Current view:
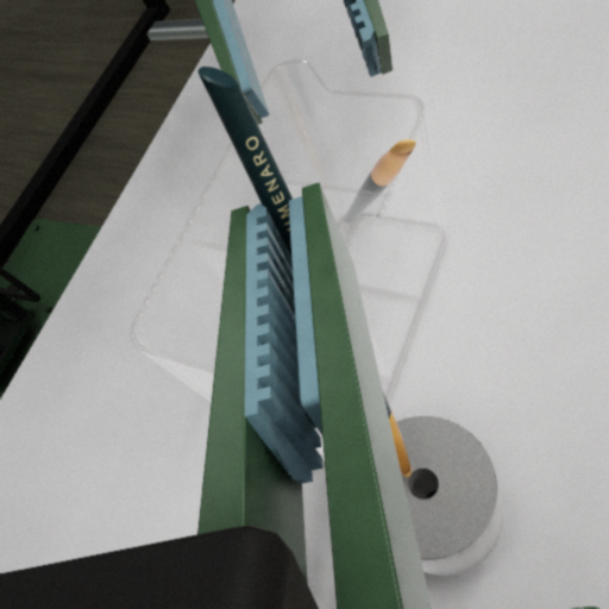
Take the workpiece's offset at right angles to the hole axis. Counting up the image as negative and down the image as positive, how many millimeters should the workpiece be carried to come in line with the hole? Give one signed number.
+2 mm

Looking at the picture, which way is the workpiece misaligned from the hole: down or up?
Up

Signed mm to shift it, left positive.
-4 mm

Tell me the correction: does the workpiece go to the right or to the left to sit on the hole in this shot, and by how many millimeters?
To the right, 4 millimeters

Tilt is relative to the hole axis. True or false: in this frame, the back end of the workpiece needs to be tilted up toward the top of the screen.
False

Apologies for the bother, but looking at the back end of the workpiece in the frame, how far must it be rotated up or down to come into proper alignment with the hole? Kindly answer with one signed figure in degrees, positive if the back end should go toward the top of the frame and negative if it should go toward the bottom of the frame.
-11°
